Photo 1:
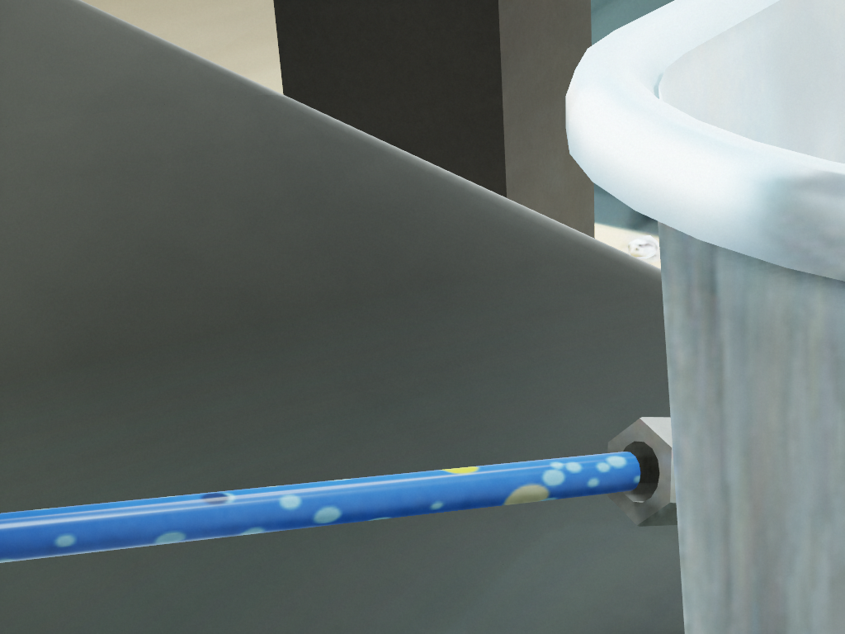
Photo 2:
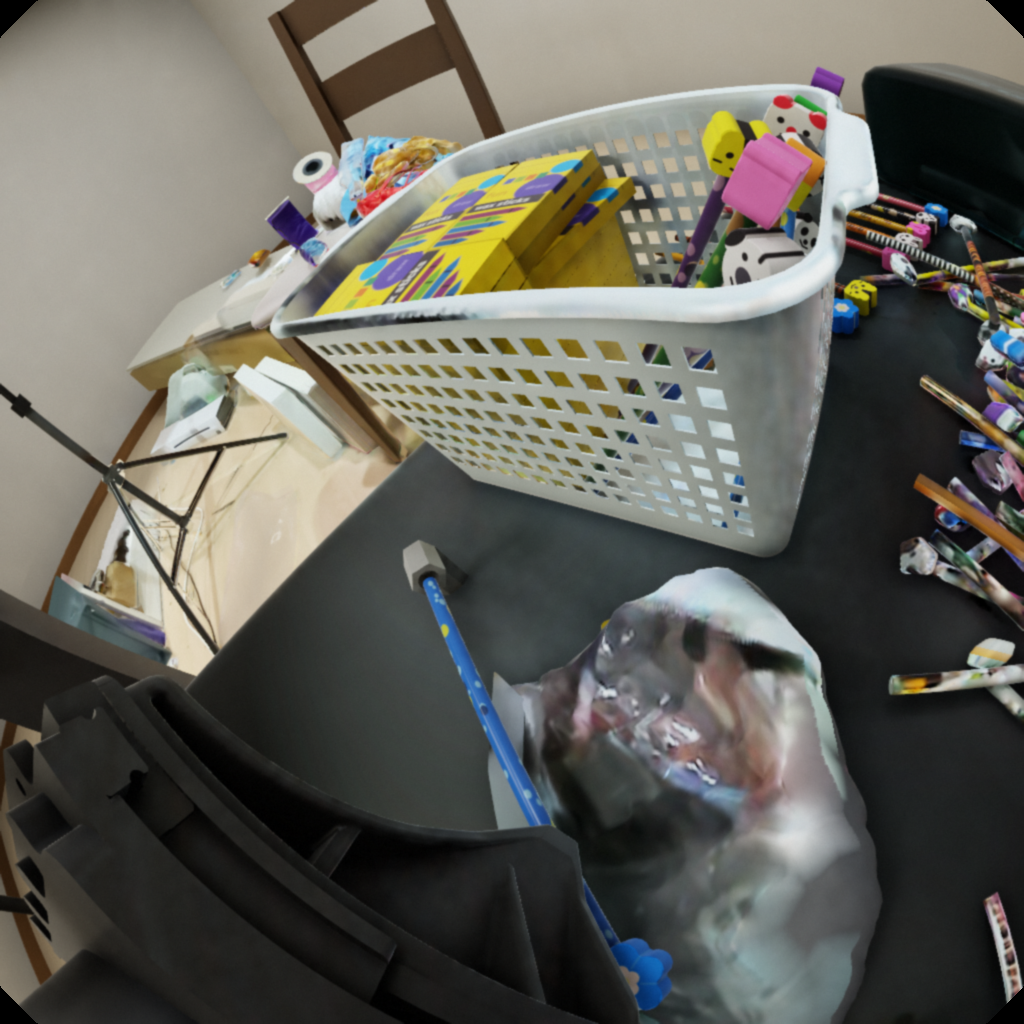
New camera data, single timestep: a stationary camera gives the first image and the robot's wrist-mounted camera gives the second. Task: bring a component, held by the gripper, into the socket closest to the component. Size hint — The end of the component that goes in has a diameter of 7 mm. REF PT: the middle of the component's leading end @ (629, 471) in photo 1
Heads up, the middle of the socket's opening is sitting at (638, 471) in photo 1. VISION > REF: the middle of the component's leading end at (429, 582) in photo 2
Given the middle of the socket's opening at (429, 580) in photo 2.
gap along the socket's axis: 2.1 mm
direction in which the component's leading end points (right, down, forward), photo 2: [-0.38, -0.48, 0.79]
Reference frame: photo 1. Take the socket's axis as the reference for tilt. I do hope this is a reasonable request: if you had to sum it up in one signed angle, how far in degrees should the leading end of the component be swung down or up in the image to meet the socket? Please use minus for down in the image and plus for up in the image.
-4°
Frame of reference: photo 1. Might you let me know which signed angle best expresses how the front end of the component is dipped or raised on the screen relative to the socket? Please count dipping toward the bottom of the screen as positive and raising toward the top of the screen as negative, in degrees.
-4°
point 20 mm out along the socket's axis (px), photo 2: (438, 603)
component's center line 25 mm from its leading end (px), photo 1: (512, 483)
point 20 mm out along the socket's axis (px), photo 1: (551, 473)
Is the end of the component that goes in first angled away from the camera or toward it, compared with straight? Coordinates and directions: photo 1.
toward
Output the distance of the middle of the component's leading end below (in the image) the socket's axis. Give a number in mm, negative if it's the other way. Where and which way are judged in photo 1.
-0.1
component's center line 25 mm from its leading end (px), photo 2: (443, 616)
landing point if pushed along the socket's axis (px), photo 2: (428, 580)
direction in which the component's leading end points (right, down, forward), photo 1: [0.85, -0.04, 0.52]
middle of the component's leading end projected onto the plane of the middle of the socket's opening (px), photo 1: (637, 470)
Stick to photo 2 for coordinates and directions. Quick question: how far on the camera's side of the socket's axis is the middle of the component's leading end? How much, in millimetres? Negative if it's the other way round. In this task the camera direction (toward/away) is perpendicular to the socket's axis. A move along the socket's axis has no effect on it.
0.0
